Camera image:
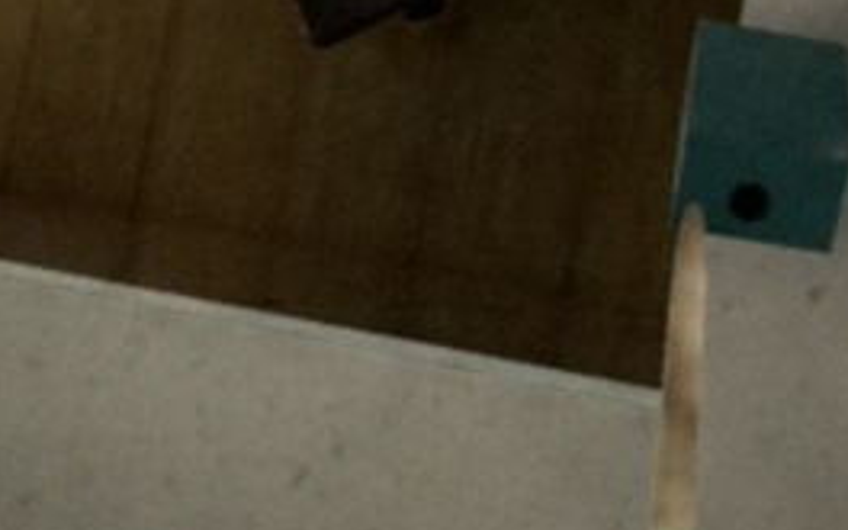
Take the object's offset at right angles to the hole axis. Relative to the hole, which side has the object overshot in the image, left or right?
Left

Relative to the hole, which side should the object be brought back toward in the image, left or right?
Right

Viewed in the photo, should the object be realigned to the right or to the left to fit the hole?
Right

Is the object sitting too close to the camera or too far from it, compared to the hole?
Too close

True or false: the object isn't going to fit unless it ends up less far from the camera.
False
